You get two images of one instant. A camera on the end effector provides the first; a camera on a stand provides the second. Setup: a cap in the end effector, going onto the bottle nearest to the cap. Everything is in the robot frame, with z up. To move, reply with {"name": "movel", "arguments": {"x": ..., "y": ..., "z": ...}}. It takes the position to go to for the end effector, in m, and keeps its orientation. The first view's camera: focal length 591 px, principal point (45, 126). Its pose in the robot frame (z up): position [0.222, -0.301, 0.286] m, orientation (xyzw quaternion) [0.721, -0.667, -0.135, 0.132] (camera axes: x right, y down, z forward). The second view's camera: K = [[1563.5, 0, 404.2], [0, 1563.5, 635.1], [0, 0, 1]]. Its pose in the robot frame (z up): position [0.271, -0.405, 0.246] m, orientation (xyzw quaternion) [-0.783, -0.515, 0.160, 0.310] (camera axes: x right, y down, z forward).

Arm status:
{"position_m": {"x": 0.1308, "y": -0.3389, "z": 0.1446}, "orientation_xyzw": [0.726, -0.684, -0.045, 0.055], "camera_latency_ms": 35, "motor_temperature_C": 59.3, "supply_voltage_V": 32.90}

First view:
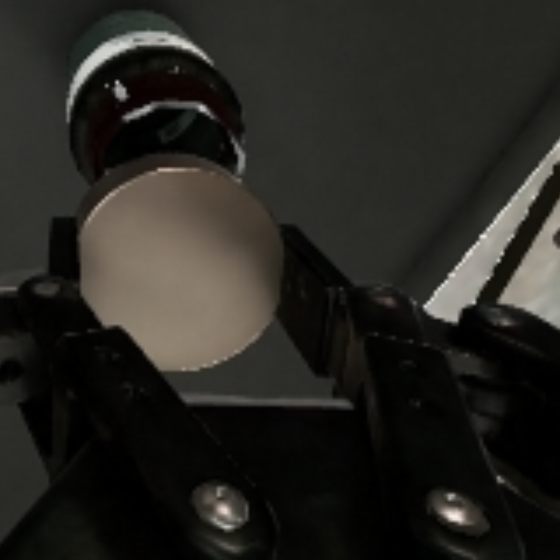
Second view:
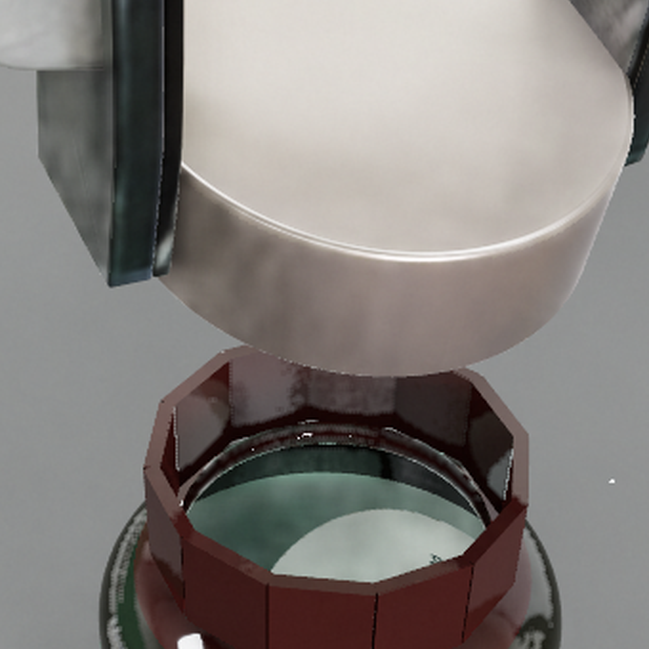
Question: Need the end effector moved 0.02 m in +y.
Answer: {"name": "movel", "arguments": {"x": 0.1308, "y": -0.3189, "z": 0.1446}}
